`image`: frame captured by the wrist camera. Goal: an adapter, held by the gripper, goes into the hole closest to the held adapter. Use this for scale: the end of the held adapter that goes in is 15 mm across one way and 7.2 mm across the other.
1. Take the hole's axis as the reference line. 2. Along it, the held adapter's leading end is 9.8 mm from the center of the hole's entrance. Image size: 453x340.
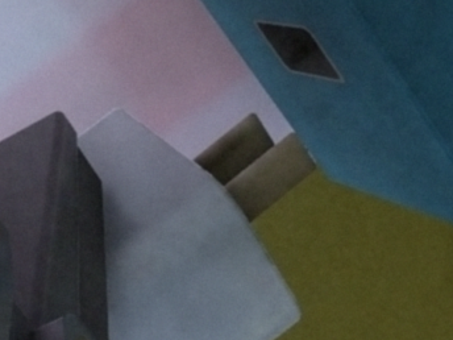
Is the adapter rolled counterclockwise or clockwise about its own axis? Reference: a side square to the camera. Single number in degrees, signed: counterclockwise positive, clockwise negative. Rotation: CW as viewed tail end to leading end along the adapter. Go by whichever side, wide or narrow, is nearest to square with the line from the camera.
-27

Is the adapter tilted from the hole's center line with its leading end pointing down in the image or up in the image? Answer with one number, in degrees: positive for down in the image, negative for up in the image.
5

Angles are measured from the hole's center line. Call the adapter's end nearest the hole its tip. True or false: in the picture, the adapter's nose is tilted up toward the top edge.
False

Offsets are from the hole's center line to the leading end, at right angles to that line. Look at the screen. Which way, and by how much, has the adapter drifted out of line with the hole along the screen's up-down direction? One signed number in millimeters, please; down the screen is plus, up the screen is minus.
+8.4 mm

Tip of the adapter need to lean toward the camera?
No

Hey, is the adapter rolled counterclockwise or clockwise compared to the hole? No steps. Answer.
clockwise

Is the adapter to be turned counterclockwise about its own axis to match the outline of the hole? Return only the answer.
yes

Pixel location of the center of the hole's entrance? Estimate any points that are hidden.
[297, 50]

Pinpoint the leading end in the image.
[286, 137]

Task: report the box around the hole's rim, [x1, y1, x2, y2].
[255, 21, 342, 80]

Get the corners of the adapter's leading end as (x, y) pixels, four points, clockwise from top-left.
[254, 107], [297, 131], [320, 169], [276, 144]

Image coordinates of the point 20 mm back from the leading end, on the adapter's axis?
[176, 220]

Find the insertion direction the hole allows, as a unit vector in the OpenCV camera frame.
[0.74, -0.67, 0.07]

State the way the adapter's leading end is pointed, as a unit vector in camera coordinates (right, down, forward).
[0.80, -0.60, 0.04]

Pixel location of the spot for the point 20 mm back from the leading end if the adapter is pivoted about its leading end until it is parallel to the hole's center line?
[184, 229]

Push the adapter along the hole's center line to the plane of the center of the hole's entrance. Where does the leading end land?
[335, 93]

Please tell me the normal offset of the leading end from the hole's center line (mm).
8.4
